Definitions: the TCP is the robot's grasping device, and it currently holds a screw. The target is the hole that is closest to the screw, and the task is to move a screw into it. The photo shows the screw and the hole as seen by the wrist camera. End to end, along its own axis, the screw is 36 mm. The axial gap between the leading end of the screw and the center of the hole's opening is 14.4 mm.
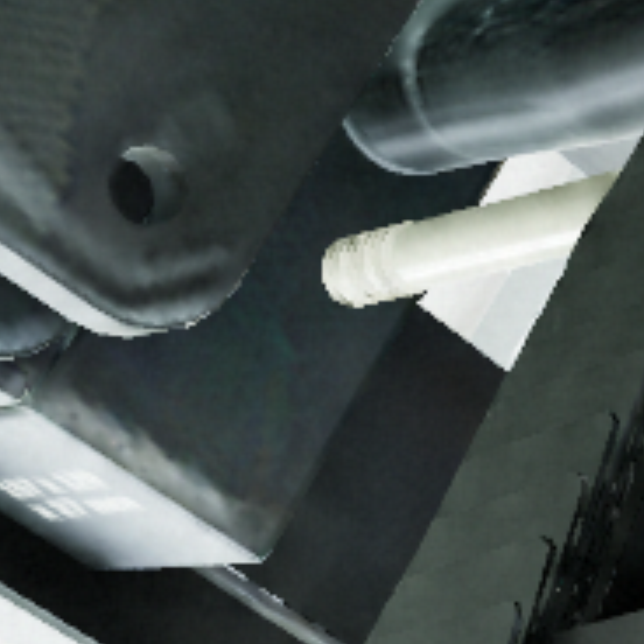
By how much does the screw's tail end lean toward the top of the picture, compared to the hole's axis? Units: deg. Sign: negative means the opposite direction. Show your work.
Leading end at [348, 273]
20 mm back along its center line: [577, 216]
If it were straight, that would be at [571, 221]
The difference has a component of 3.1 px toward the top of the picture
At about 22.64 px/mm, that's 3.1 / 22.64 = 0.1 mm
Its tail end leans asin(0.1 / 20) = 0° that way
=> 0

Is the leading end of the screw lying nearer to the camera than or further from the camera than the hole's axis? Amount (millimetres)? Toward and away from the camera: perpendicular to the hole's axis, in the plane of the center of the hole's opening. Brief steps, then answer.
Leading end at [348, 273], hole at [148, 186]
Gap along the axis ≈ 14.4 mm
Pushed straight in, it lands at [216, 303]
Its miss has a component of 31.2 px further from the camera
Scale that way ≈ 17.86 px/mm
Offset = 31.2 / 17.86 = 1.7 mm
=> further, 1.7 mm
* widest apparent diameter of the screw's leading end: 70 px
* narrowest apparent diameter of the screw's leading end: 62 px
